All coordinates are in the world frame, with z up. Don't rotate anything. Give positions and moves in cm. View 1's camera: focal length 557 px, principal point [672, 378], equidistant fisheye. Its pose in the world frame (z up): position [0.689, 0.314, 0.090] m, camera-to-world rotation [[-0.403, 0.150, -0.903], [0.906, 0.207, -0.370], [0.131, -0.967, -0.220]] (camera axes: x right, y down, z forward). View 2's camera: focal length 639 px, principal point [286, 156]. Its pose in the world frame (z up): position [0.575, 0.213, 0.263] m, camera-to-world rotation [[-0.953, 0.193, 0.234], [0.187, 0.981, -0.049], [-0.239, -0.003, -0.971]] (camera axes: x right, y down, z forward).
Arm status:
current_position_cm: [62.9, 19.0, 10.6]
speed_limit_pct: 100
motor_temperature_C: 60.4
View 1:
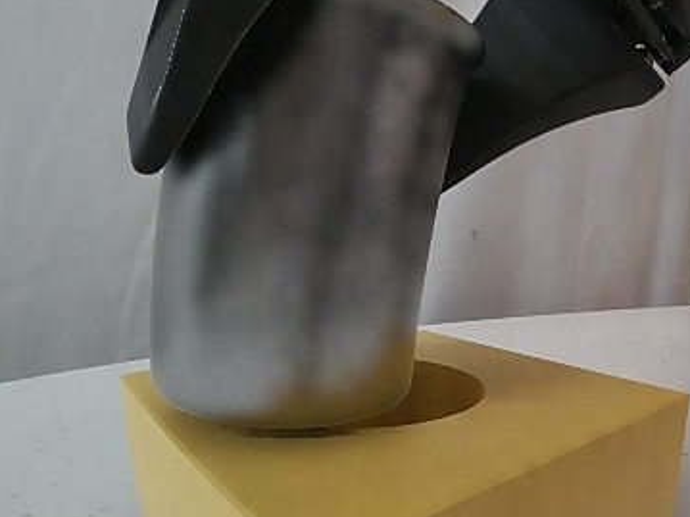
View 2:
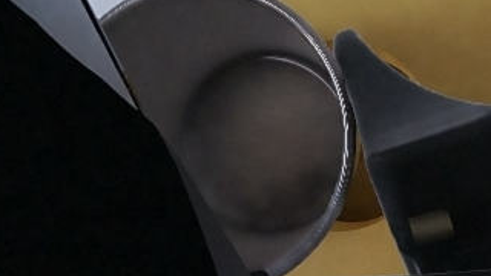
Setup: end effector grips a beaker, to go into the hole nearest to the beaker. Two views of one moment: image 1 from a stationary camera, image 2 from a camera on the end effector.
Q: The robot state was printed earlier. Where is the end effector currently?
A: [62.9, 19.0, 10.6]
